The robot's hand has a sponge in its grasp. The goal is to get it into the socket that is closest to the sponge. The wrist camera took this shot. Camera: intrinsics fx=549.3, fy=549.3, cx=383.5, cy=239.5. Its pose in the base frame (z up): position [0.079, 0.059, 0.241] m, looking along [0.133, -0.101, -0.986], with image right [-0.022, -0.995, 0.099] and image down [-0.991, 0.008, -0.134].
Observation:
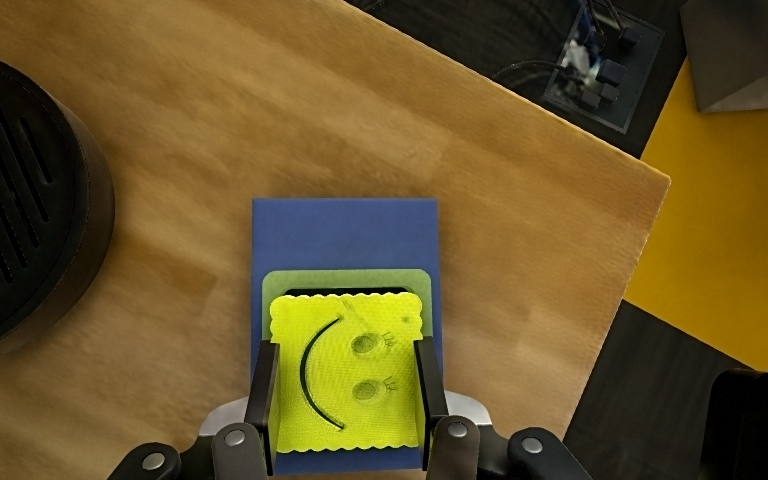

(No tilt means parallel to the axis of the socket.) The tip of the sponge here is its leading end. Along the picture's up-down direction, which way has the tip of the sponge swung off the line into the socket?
Upward
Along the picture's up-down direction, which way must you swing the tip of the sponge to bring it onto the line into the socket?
Downward
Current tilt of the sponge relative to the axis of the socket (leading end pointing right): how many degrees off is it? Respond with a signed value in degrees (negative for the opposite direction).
2
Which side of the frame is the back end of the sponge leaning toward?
Left
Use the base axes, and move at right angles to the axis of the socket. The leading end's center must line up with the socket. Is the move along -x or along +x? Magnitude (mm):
2 mm +x
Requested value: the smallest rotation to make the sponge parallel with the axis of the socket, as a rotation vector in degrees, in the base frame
[2, 4, 0]
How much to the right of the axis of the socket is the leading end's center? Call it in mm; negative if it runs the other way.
0
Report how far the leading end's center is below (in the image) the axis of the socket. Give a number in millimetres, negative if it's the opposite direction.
2
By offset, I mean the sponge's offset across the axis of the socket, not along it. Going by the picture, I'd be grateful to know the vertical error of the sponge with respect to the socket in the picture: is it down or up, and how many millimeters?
Down, 2 mm
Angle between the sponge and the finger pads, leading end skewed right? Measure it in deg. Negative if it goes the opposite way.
0
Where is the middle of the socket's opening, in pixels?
[348, 355]
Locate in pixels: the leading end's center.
[348, 362]
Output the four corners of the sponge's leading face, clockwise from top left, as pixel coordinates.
[277, 294], [414, 290], [418, 429], [279, 435]
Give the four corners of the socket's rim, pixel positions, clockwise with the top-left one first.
[279, 287], [414, 285], [418, 423], [278, 429]
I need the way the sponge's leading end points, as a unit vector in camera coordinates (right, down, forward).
[-0.06, 0.07, 1.00]
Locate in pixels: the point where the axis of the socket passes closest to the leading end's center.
[349, 356]
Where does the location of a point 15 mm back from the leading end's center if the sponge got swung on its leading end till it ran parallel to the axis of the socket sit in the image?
[349, 365]
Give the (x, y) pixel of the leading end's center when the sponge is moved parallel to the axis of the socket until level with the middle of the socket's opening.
[347, 361]
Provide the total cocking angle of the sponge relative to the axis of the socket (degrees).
4
